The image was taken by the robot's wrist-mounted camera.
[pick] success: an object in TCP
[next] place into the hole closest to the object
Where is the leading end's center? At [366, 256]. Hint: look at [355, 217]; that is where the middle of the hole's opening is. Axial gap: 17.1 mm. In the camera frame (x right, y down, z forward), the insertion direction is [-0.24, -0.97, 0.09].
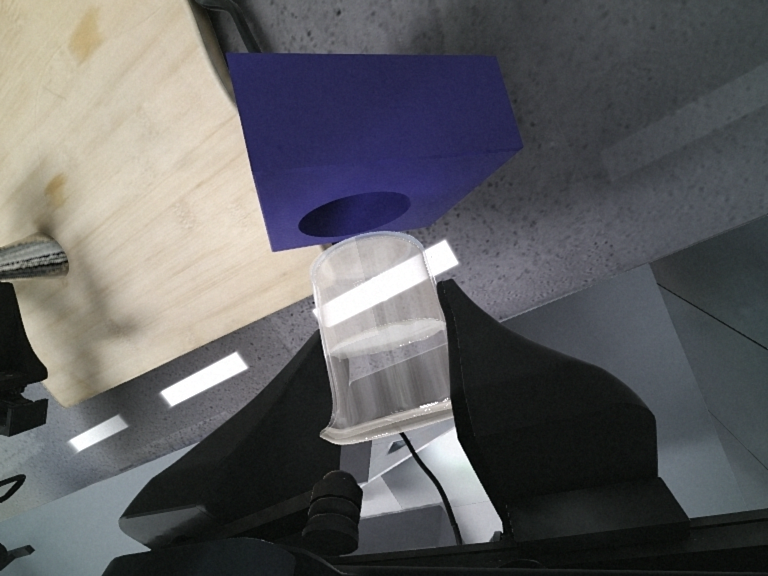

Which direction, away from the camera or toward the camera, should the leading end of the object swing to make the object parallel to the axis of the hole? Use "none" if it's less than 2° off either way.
Toward

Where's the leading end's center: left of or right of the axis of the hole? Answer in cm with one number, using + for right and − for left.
0.0

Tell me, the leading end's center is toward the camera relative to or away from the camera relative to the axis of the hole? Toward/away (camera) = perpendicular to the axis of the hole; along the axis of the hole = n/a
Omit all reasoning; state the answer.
Toward

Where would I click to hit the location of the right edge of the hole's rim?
[410, 204]

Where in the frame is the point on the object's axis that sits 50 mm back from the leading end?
[400, 389]

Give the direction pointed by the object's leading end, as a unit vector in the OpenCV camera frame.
[-0.24, -0.91, 0.33]

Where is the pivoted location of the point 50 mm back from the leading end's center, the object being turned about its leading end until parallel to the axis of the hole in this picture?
[398, 386]

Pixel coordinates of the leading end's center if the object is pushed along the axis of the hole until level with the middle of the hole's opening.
[355, 214]
